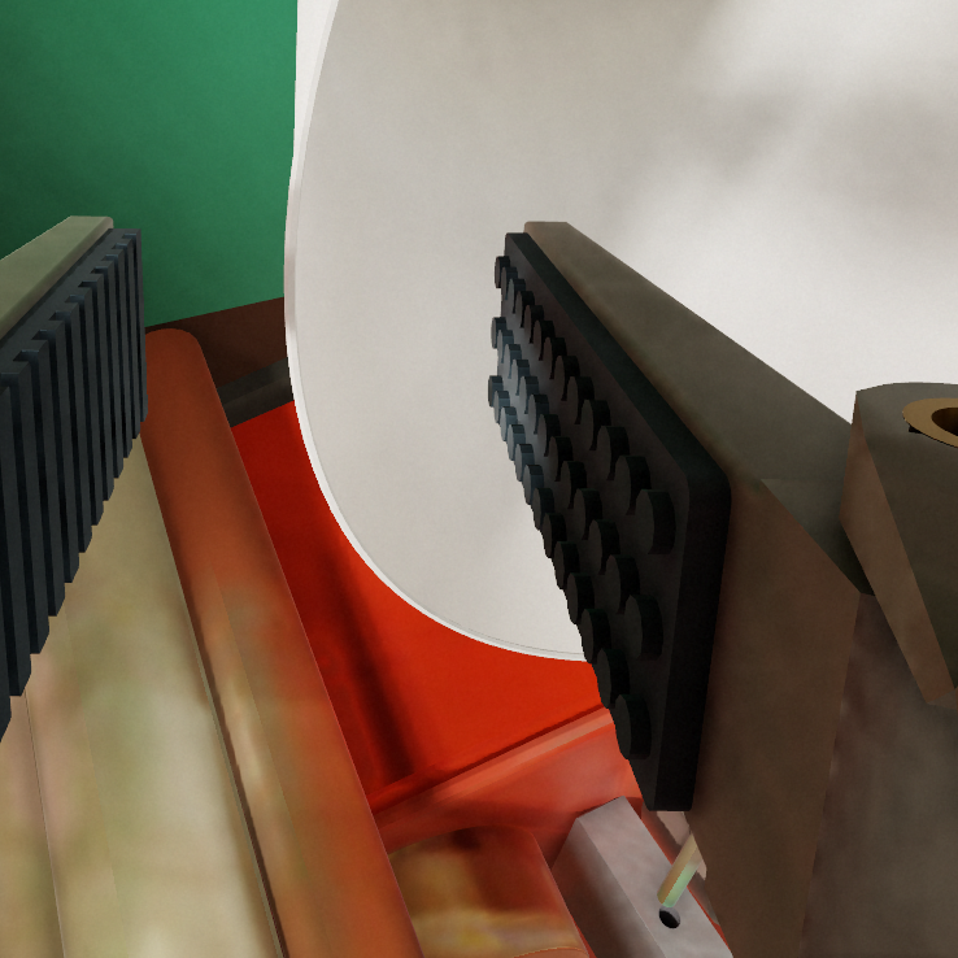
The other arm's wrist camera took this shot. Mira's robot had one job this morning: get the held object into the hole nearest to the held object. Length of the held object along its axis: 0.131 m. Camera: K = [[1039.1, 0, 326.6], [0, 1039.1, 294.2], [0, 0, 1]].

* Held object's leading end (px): [666, 897]
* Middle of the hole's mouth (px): [669, 917]
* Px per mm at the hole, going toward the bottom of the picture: 3.1
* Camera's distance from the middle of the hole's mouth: 45.9 cm
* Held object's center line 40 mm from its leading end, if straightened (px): [698, 848]
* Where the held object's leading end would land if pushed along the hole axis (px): [660, 905]
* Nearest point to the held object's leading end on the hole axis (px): [675, 909]
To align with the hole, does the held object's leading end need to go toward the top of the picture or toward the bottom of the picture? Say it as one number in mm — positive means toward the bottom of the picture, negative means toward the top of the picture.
3.8
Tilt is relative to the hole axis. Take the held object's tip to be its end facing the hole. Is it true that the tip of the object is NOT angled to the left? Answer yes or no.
yes
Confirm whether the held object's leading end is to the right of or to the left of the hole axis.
Left
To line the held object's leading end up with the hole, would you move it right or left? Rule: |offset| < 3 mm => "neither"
neither
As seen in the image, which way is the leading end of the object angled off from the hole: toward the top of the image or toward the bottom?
top
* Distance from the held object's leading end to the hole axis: 4.4 mm
